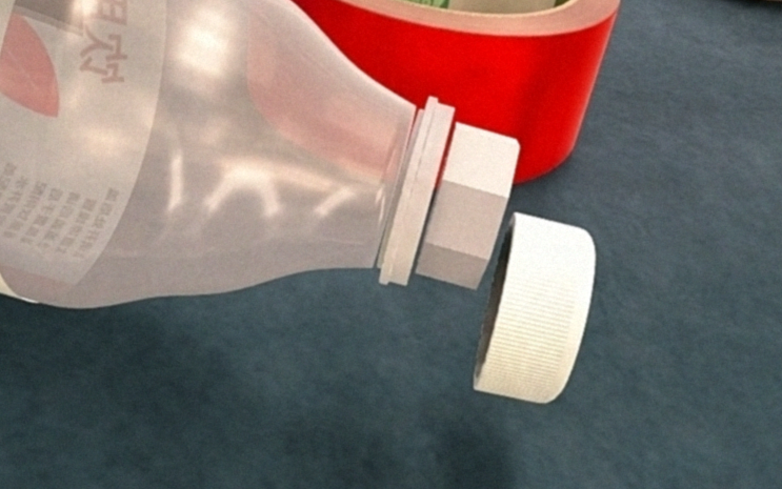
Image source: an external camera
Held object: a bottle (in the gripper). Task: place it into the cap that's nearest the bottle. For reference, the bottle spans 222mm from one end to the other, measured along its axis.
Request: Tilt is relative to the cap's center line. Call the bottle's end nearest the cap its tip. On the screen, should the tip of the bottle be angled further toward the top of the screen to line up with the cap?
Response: Yes

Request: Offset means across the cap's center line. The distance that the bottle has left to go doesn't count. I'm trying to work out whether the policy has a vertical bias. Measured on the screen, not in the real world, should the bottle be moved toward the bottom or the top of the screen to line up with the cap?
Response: Bottom

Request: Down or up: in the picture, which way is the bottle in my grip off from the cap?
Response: up

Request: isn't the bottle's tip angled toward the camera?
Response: no

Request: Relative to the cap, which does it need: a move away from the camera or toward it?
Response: away
